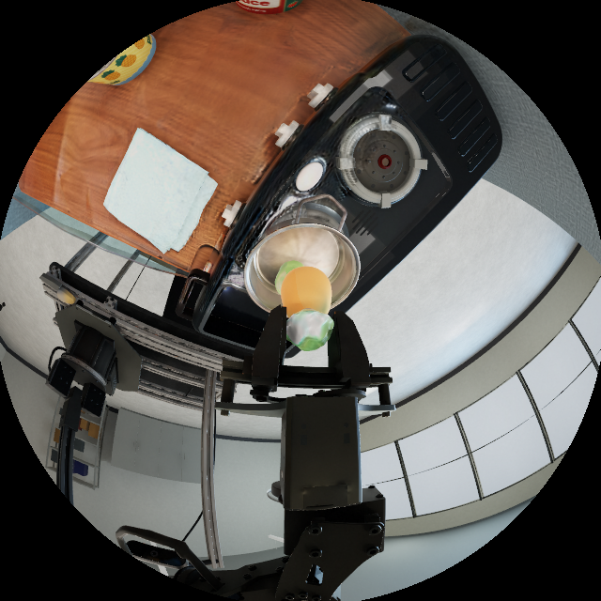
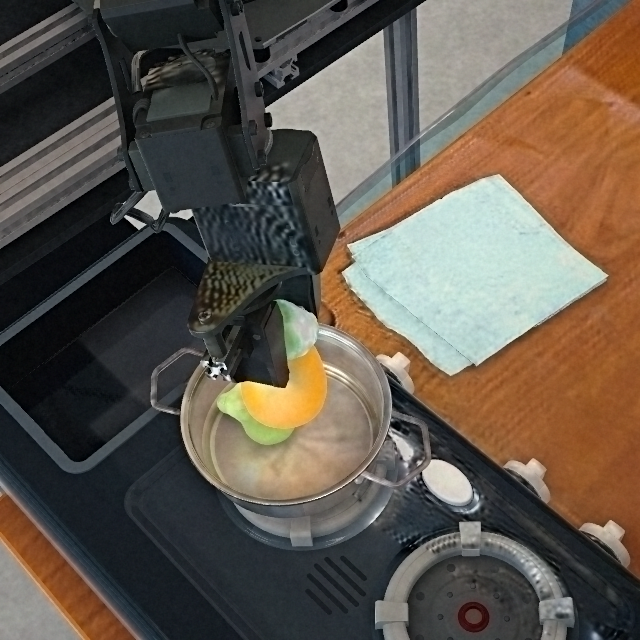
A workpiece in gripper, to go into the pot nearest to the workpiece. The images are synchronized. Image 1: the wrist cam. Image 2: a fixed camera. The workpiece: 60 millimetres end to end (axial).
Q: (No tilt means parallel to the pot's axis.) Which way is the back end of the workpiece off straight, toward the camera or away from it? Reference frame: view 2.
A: Away from the camera, by 5°.

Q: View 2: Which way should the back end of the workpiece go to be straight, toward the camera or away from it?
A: Toward the camera, by 5°.

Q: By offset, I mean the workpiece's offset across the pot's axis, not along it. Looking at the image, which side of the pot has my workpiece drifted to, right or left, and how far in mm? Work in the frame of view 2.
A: Right, 0.9 mm

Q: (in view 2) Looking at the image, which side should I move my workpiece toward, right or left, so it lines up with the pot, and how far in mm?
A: Left, 0.9 mm

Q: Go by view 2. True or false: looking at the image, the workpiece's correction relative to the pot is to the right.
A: False

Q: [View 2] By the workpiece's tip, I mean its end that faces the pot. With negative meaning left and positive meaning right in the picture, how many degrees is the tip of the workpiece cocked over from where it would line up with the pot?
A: -6°

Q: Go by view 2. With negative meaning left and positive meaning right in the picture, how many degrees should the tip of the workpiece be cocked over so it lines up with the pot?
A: 6°
